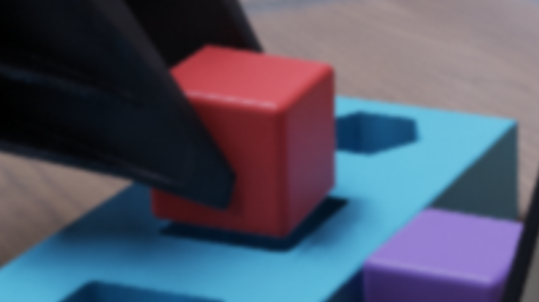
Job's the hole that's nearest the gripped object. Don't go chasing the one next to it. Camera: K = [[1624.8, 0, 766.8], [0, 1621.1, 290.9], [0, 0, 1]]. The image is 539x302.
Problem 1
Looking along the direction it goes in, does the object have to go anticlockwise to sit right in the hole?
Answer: No
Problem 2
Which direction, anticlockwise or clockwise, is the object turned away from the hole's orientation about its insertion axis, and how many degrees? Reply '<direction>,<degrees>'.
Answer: anticlockwise,5
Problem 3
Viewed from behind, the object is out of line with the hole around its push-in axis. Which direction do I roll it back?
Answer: Clockwise
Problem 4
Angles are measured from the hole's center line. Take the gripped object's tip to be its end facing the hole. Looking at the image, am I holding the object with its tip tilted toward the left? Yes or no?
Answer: Yes
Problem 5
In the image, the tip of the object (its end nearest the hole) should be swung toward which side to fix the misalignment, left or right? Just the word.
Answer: right
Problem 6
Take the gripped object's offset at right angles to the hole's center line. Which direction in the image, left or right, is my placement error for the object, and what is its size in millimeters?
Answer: Left, 2 mm
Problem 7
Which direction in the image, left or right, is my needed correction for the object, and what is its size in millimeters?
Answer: Right, 2 mm
